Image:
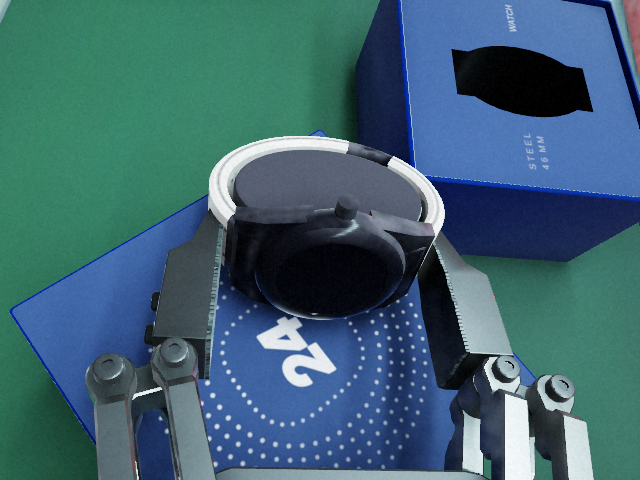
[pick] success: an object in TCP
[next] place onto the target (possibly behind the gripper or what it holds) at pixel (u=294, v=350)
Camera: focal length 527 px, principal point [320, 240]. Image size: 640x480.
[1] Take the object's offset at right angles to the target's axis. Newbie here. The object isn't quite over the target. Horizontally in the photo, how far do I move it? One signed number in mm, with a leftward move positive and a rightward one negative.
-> +6 mm
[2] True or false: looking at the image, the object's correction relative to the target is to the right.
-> False
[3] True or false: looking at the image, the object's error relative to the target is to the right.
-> True
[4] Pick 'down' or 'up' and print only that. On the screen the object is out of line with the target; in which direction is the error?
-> up
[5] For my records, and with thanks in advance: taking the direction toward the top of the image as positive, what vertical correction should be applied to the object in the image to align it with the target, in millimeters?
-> -11 mm
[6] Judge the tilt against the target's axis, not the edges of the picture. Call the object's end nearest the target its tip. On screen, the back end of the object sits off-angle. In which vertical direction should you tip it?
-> Down
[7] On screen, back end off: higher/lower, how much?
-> Higher, 20.2°
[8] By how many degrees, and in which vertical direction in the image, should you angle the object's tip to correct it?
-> 20.2° up
